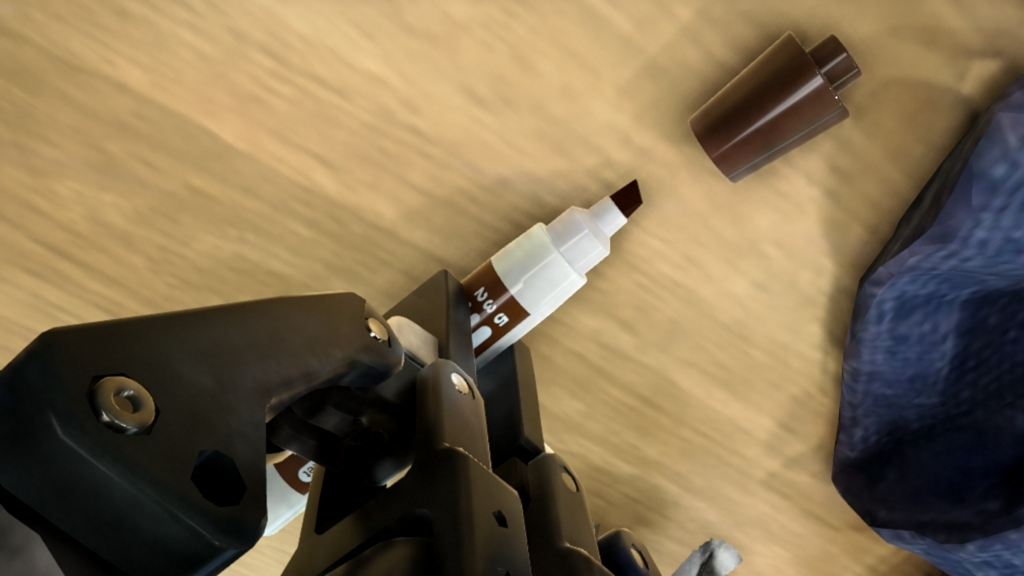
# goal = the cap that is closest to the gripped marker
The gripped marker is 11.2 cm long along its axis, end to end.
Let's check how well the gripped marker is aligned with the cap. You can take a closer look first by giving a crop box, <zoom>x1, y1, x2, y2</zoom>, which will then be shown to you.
<zoom>520, 60, 790, 330</zoom>
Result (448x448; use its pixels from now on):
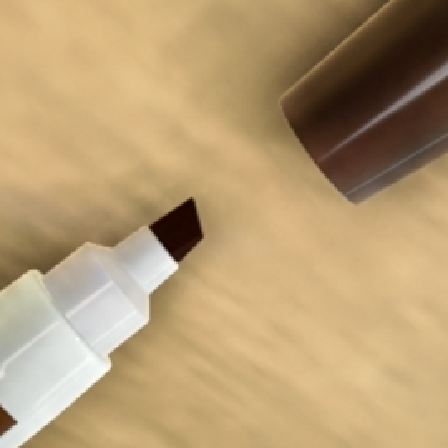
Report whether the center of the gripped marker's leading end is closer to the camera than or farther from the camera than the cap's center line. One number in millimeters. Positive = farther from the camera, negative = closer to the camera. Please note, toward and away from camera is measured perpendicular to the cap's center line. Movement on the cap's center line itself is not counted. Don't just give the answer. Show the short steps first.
Leading end at (202, 208), cap at (318, 152)
Gap along the axis ≈ 15.2 mm
Pushed straight in, it lands at (307, 132)
Its miss has a component of 2.4 px farther from the camera
Scale that way ≈ 1.22 px/mm
Offset = 2.4 / 1.22 = 2.0 mm
=> 2.0
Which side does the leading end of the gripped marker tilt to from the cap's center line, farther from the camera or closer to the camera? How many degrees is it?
Farther, 14 deg
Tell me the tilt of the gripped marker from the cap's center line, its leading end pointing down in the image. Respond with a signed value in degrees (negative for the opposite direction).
-3
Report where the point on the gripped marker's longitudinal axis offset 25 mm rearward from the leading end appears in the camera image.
(43, 336)
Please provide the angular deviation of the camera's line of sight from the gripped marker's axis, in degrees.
89 deg
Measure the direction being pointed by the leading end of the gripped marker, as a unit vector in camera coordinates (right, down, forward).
[0.77, -0.61, -0.19]
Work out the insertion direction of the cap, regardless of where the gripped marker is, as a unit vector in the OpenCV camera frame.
[0.73, -0.53, -0.42]
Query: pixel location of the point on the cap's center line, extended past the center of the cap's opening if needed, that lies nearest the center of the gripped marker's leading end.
(211, 228)
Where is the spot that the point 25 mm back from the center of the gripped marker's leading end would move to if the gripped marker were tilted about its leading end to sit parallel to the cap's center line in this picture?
(47, 322)
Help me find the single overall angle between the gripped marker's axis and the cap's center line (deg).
14 deg
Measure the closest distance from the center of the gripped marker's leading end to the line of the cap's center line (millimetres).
3.3 mm
